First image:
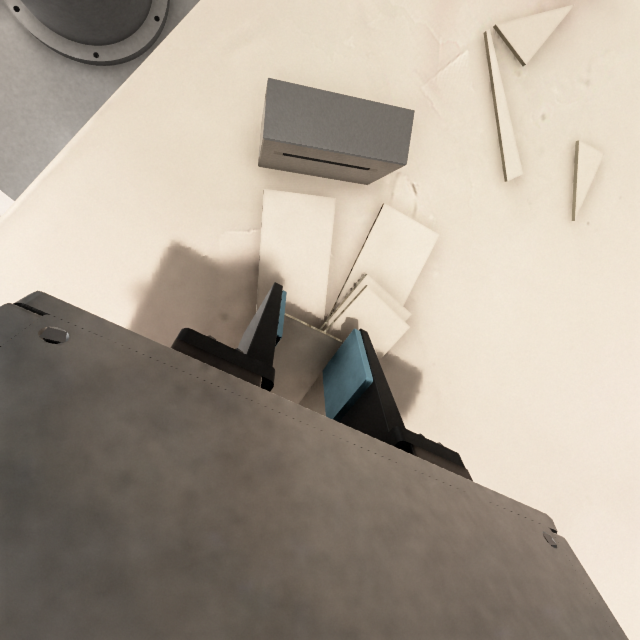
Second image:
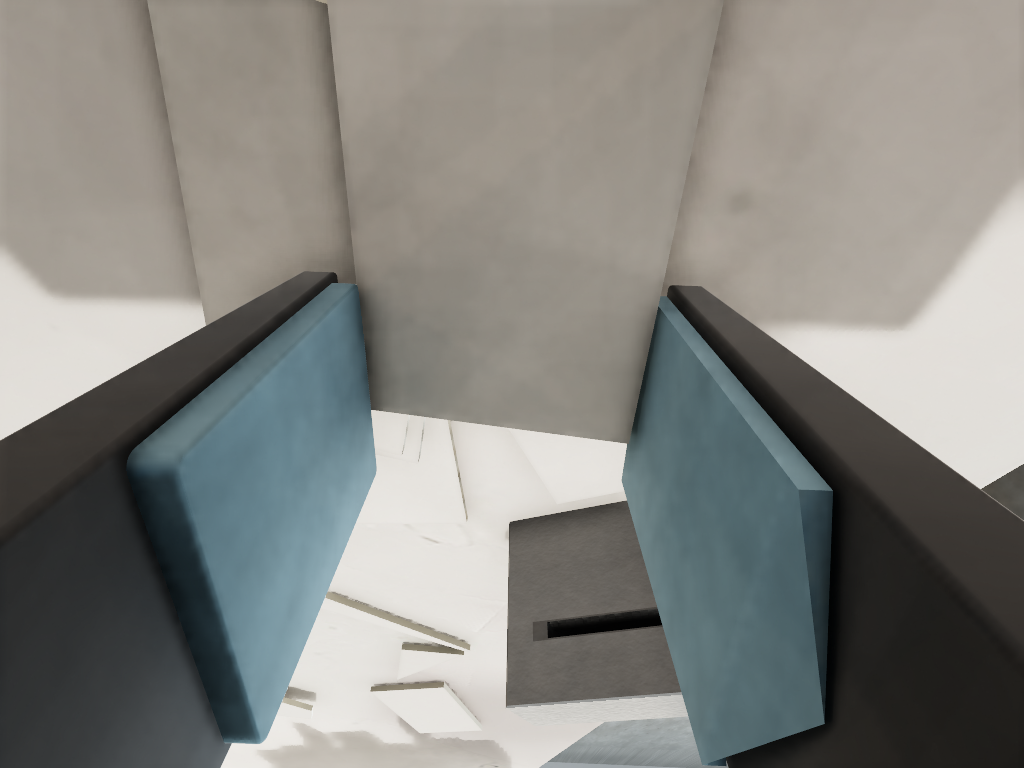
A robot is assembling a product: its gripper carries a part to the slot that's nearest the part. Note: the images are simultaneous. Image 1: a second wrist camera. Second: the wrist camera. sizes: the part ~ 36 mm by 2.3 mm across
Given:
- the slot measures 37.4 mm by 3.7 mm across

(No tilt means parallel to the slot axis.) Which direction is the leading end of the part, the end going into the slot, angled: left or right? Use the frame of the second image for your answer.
left
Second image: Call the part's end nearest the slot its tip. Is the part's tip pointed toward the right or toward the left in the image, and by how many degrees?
Toward the left, 24°
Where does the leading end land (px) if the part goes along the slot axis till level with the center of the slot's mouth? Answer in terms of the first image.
(330, 164)
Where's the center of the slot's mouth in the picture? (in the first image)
(327, 161)
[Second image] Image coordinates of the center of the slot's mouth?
(626, 620)
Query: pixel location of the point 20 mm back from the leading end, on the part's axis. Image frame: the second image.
(504, 283)
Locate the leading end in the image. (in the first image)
(311, 326)
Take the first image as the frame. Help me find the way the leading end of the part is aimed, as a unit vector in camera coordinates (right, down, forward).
[0.54, -0.78, -0.31]
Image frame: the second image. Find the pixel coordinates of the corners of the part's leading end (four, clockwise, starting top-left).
(375, 400), (627, 433), (628, 443), (369, 409)
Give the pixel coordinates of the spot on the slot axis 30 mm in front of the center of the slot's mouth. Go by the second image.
(591, 565)
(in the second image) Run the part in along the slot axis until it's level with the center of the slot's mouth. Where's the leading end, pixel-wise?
(614, 606)
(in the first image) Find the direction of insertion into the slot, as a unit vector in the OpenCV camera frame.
[0.11, -0.98, -0.16]
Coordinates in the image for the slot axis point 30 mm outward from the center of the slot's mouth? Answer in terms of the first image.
(318, 234)
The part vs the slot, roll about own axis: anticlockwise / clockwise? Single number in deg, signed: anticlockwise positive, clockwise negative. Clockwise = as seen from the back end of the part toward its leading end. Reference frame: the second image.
-5
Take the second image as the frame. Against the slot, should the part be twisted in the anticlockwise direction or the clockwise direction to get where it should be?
anticlockwise
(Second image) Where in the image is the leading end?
(497, 421)
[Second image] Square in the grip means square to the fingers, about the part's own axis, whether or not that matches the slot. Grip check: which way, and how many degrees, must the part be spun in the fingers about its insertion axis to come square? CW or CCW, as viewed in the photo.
CCW 7°
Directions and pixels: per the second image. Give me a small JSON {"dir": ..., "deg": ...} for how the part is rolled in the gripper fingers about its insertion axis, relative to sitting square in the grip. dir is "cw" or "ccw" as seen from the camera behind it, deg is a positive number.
{"dir": "cw", "deg": 7}
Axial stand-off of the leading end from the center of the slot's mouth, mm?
71.3 mm
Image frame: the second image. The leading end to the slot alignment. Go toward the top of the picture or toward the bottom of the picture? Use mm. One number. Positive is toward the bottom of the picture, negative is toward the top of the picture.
3.5
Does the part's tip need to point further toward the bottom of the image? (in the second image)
No
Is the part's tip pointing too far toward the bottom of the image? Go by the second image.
Yes
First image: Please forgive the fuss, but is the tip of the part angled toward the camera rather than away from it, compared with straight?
Yes
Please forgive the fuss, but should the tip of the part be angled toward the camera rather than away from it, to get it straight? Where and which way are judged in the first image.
No
